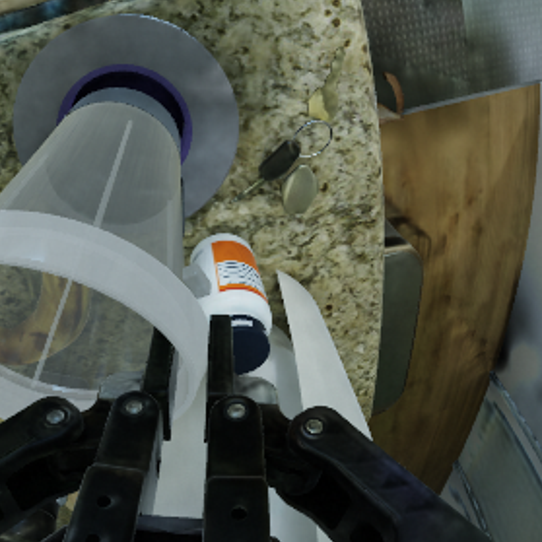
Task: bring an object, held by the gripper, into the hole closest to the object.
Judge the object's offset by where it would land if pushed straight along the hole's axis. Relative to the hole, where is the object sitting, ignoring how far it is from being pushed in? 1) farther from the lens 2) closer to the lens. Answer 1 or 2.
1
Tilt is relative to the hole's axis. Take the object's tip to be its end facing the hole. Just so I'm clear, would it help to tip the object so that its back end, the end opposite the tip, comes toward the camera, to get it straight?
Yes
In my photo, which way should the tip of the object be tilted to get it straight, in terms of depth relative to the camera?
Away from the camera
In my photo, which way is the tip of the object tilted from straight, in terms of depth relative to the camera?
Toward the camera
